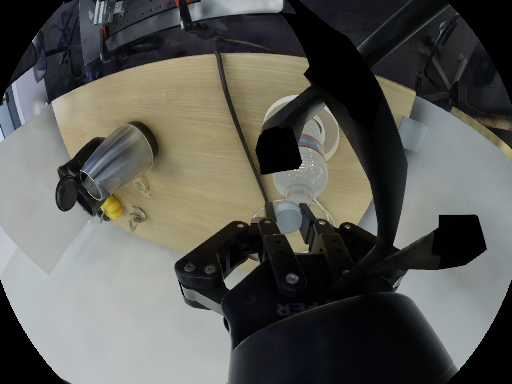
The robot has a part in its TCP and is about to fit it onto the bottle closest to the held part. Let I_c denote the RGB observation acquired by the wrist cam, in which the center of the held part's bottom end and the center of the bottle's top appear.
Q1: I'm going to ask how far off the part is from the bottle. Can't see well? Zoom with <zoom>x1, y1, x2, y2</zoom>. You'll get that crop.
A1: <zoom>250, 160, 350, 260</zoom>
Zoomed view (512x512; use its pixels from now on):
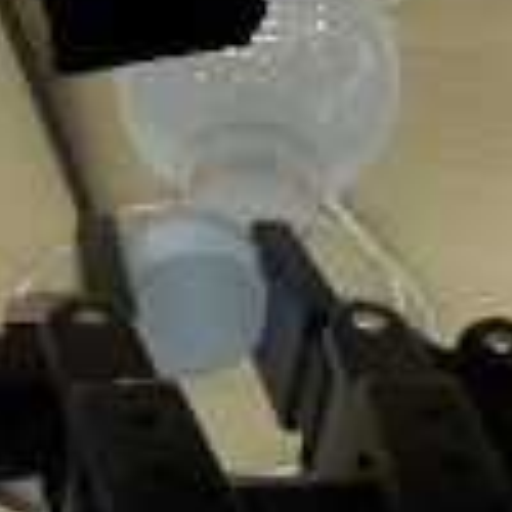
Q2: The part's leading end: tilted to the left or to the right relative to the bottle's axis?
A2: left
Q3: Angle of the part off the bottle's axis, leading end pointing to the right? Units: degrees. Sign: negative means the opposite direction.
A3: -14
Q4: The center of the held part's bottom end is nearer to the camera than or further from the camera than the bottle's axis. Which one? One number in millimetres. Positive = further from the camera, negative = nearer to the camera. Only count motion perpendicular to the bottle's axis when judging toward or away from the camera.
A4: 2.2
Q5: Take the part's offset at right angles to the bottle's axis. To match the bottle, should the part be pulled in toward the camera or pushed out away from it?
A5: Pulled in
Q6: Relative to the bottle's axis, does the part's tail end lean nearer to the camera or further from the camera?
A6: nearer
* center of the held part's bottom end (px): (181, 282)
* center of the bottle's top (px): (247, 226)
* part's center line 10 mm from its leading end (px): (190, 312)
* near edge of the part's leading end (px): (183, 208)
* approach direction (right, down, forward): [0.22, -0.63, 0.74]
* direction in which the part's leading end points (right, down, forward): [-0.01, -0.41, 0.91]
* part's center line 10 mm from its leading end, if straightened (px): (175, 324)
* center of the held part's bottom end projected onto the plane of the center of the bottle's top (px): (189, 228)
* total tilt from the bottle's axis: 21 degrees
